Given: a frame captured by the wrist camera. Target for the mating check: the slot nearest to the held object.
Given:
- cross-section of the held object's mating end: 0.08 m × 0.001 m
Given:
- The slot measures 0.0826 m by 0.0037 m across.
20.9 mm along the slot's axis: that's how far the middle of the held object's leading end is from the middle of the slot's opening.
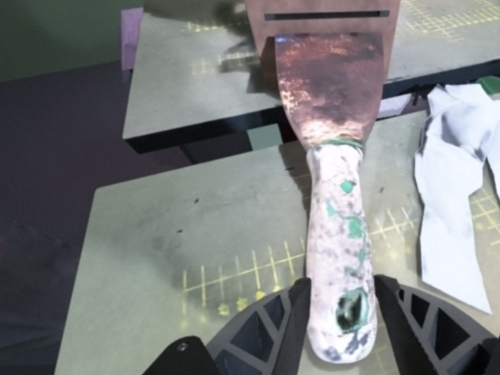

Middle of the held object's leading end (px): (328, 32)
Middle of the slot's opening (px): (327, 15)
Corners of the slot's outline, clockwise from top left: (273, 14), (380, 10), (379, 16), (274, 19)
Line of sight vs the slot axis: 19.1°
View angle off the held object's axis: 32.4°
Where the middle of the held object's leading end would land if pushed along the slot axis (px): (327, 20)
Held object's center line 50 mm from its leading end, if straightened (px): (332, 69)
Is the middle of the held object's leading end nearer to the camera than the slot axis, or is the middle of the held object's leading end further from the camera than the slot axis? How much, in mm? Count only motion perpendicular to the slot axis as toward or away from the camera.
Further, 3 mm
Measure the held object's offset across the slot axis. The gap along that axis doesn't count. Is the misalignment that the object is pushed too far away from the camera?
Yes
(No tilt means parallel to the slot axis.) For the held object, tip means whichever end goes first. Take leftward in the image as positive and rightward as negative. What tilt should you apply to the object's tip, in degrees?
1.5°
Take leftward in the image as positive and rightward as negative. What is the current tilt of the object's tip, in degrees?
-1.5°
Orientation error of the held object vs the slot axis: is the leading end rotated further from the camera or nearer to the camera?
Nearer
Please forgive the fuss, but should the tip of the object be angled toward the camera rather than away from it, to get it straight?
No
